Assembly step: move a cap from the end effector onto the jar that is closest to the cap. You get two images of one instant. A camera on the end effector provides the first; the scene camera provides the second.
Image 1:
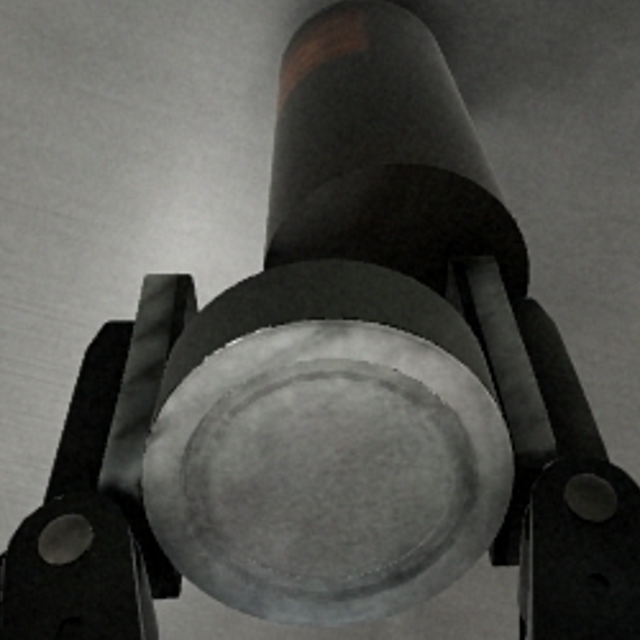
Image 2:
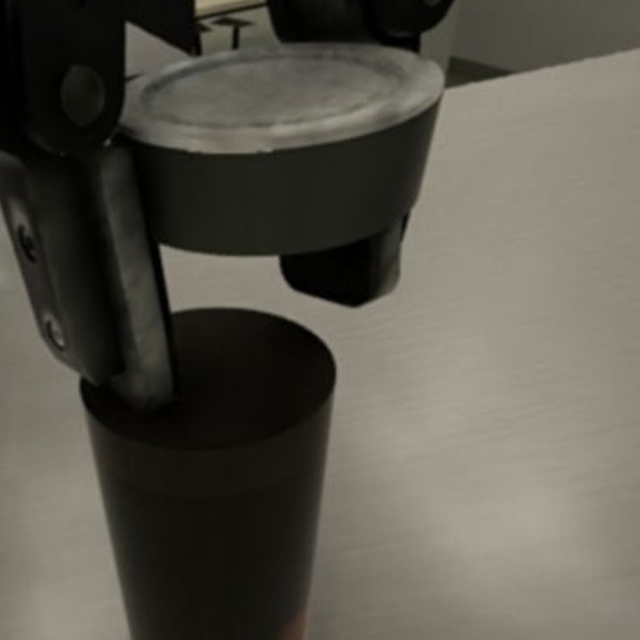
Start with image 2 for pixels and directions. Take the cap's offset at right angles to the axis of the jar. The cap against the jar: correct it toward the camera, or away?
toward the camera
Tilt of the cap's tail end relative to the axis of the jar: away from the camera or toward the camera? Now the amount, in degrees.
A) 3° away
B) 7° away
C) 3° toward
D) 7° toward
C
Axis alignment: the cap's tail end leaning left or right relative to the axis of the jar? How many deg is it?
2° right
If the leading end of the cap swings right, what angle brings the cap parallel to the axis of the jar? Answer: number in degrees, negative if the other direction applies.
2
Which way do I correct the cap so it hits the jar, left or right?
left
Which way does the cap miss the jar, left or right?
right
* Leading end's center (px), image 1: (326, 407)
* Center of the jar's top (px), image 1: (396, 284)
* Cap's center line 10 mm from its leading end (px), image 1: (328, 466)
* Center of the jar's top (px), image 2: (202, 368)
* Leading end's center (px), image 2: (259, 187)
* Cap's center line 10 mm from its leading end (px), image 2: (264, 109)
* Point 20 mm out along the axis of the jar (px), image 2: (196, 249)
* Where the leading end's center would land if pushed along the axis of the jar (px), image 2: (257, 343)
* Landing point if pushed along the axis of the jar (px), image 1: (322, 286)
